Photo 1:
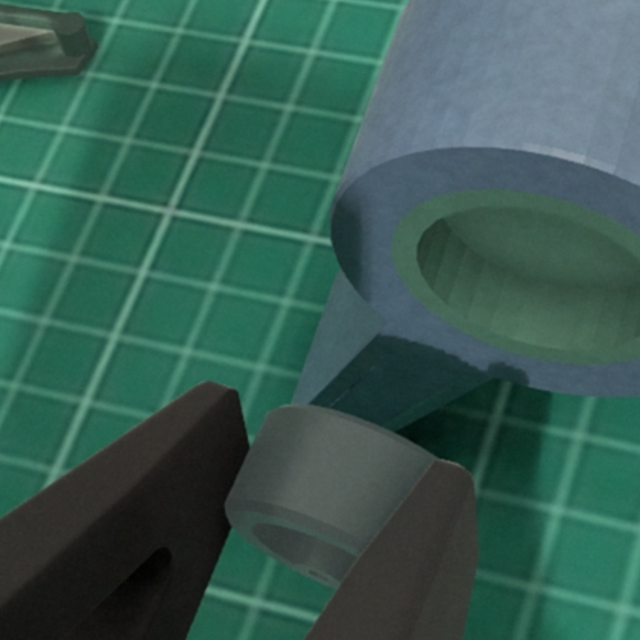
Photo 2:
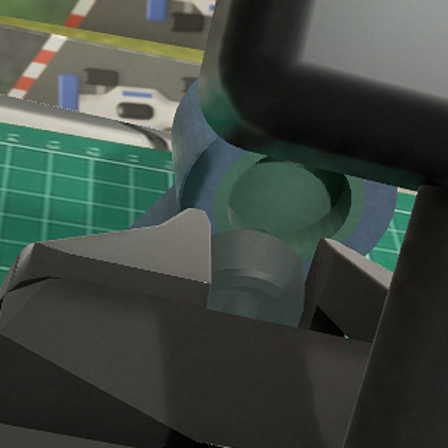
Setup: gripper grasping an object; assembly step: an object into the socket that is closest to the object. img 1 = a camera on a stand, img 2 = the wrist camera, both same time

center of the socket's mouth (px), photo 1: (536, 281)
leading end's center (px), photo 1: (371, 455)
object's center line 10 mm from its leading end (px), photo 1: (329, 551)
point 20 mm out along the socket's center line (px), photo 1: (484, 459)
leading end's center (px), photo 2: (245, 271)
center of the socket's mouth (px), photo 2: (290, 204)
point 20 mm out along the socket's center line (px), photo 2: (305, 268)
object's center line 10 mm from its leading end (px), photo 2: (241, 312)
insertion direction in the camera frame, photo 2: [-0.19, -0.61, 0.77]
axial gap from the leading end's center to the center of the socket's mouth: 21.1 mm
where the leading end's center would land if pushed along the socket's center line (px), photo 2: (233, 203)
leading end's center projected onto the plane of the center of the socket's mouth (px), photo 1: (430, 272)
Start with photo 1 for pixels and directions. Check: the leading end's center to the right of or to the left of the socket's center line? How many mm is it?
10.0 mm left
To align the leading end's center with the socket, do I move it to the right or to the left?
right
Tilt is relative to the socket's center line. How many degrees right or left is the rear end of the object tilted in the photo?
6° left.
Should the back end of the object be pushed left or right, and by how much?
Right, 6°
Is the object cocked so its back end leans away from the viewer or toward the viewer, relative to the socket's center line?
away
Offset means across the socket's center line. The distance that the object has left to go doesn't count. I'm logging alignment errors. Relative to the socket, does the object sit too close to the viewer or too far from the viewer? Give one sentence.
It sits too far from the viewer.
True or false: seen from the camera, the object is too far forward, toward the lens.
False
